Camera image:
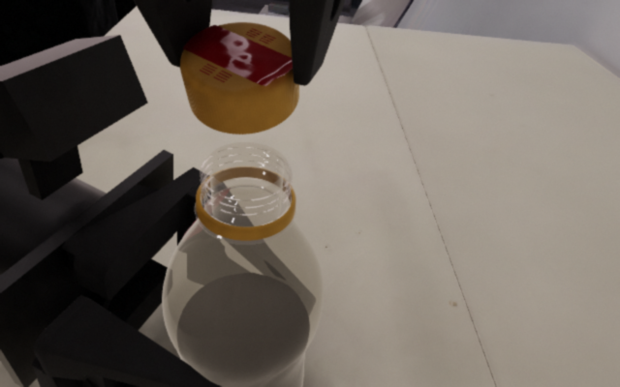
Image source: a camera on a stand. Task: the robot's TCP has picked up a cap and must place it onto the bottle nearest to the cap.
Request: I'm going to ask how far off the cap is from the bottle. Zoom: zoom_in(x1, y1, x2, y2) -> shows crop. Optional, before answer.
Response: zoom_in(140, 0, 360, 220)
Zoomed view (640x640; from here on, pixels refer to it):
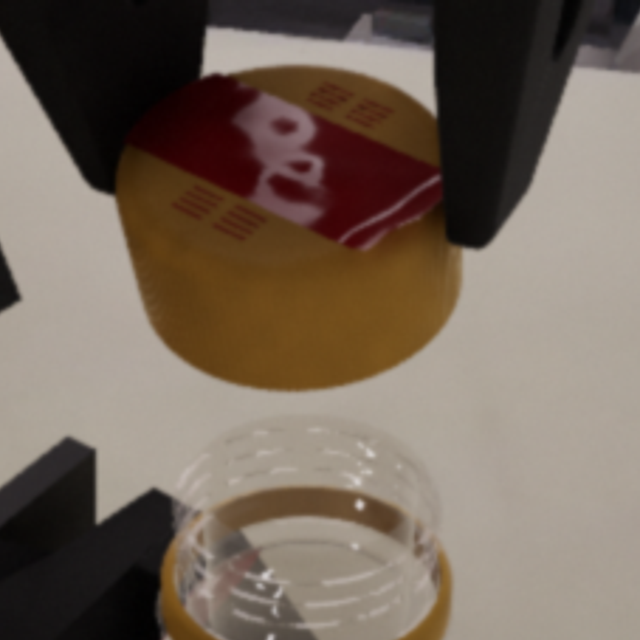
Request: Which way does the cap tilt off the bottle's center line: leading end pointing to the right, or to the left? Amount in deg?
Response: right, 6°
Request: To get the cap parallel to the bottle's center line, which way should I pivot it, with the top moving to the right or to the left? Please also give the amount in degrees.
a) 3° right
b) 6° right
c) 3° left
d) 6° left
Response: b
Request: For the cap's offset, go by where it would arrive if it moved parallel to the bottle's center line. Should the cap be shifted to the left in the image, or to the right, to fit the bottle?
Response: It should be shifted to the right.
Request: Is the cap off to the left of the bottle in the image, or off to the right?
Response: It's off to the left.
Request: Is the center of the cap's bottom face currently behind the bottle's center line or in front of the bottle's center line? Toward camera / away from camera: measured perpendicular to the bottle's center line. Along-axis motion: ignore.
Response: behind
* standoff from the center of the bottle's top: 19.8 mm
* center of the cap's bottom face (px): (303, 274)
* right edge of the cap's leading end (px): (462, 266)
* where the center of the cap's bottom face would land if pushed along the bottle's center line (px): (304, 448)
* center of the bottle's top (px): (311, 480)
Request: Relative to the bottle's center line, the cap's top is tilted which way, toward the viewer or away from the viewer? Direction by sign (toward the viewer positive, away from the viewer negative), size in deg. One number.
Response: +15
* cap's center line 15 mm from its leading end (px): (283, 135)
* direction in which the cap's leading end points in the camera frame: [-0.02, 0.57, 0.82]
